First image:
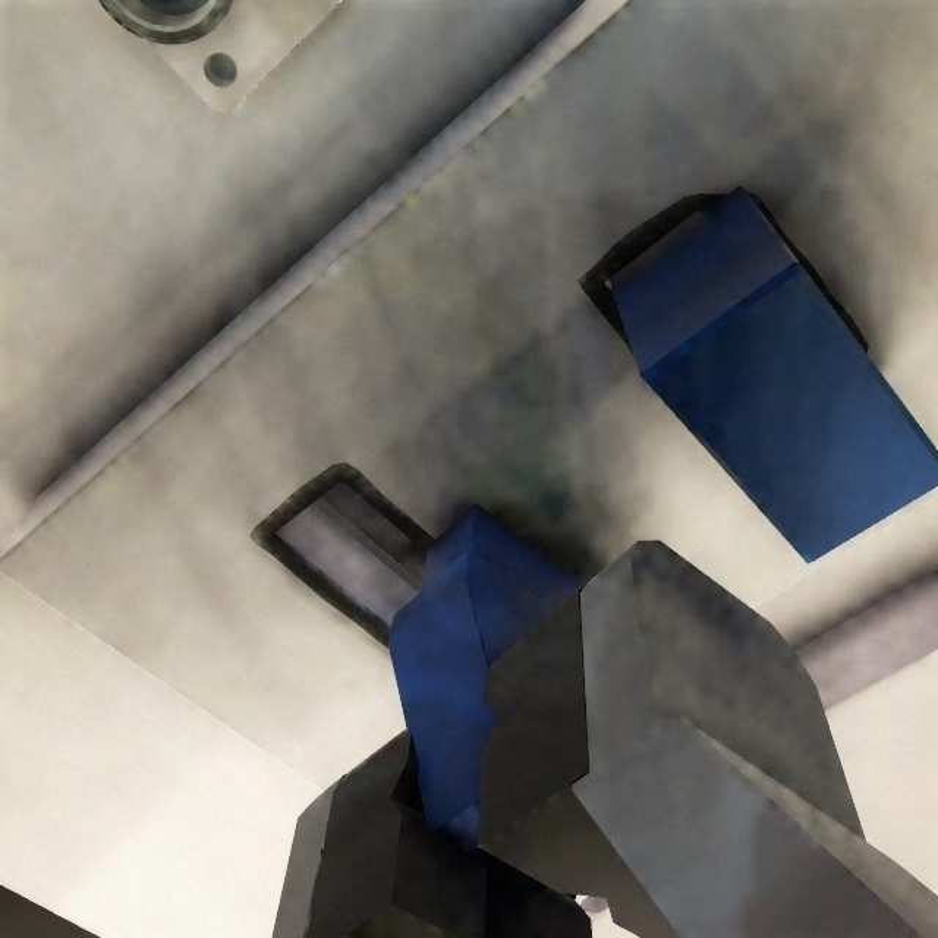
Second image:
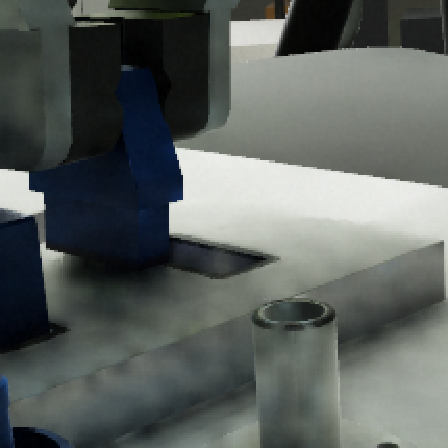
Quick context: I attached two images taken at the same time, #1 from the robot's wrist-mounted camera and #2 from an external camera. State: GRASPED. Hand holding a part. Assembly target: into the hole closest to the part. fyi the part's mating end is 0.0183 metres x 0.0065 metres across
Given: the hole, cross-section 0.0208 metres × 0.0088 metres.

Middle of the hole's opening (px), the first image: (389, 578)
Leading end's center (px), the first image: (530, 581)
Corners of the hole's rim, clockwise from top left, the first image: (269, 535), (342, 479), (502, 618), (431, 665)
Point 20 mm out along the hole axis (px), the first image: (376, 753)
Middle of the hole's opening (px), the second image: (194, 254)
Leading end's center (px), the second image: (106, 255)
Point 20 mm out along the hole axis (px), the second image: (183, 114)
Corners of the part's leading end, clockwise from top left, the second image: (45, 248), (76, 240), (169, 261), (138, 271)
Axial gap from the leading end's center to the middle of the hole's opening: 1.0 mm
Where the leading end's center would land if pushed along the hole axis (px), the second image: (106, 261)
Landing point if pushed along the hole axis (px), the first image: (529, 574)
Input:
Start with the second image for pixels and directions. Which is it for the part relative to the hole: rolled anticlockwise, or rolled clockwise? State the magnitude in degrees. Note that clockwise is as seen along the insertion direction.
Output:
9 degrees anticlockwise
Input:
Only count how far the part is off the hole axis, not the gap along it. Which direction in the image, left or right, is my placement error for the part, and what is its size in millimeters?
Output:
Left, 12.5 mm
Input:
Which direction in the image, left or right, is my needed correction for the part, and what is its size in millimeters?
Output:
Right, 12.5 mm
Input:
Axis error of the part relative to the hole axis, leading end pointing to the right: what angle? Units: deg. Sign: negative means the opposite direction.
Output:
-5
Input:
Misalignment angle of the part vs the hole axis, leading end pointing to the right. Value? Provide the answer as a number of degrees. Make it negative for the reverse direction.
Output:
-5
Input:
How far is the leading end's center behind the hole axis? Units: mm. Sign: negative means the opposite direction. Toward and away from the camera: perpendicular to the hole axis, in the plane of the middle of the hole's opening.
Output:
+0.4
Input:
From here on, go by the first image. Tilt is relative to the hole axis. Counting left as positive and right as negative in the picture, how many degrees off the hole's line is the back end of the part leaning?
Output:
5°
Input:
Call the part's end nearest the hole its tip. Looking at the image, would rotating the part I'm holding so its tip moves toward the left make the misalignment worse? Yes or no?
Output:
No
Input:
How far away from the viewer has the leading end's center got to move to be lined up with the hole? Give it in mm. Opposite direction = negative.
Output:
+0.2
